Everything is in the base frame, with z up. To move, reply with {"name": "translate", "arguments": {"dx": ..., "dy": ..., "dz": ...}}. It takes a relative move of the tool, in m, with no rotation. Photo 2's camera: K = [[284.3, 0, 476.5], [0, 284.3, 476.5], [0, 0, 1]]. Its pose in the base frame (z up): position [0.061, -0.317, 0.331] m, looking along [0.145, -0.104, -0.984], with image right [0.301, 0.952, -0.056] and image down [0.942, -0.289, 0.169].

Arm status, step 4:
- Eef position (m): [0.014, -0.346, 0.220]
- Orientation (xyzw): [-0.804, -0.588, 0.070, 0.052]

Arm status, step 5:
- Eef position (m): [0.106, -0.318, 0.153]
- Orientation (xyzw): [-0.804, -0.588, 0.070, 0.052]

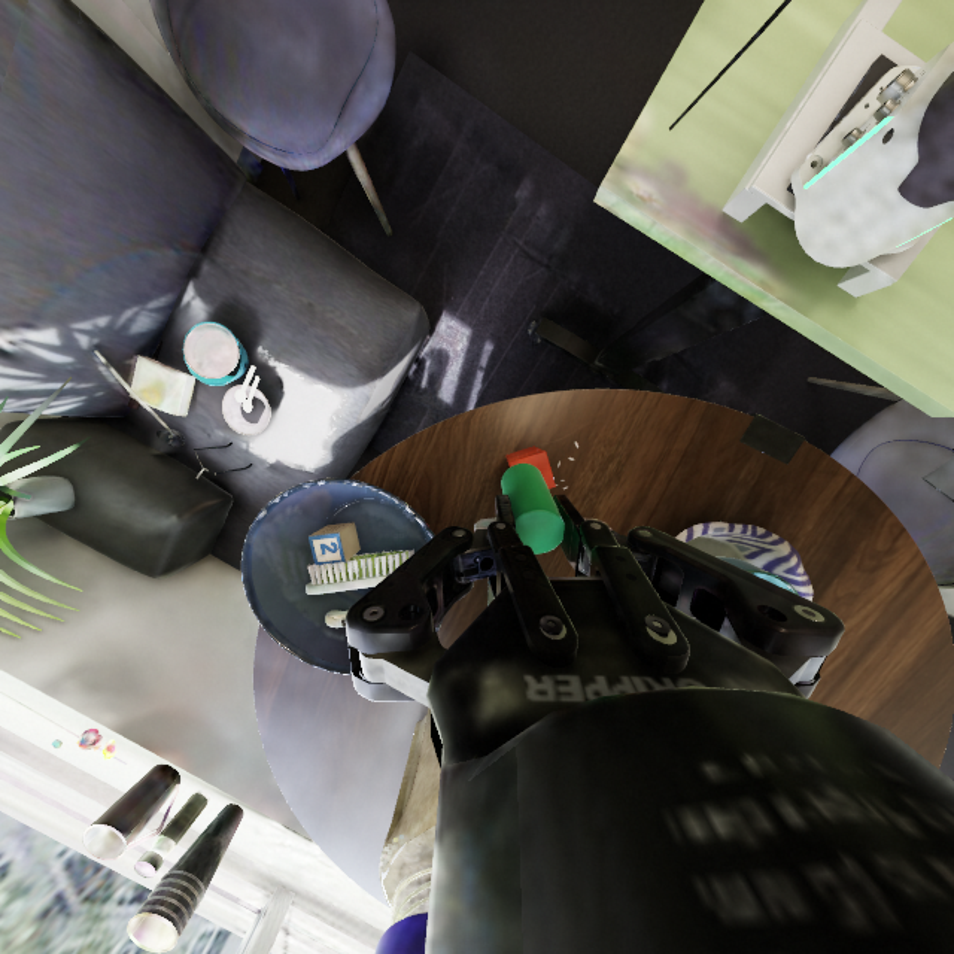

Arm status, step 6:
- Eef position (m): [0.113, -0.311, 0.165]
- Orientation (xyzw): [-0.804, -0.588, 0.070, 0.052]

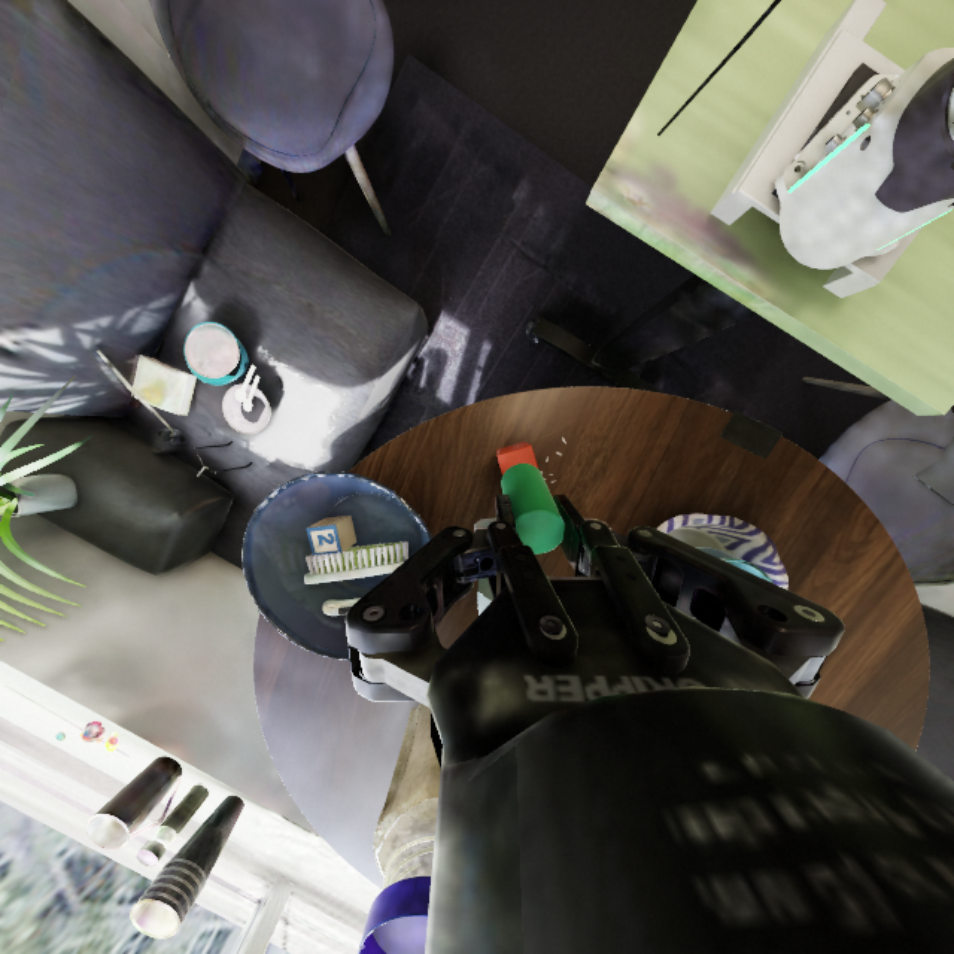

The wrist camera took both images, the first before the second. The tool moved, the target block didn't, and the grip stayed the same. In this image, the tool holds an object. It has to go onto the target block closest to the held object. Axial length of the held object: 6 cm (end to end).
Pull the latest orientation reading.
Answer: [-0.804, -0.588, 0.070, 0.052]
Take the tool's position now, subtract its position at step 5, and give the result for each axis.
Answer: [0.007, 0.007, 0.012]
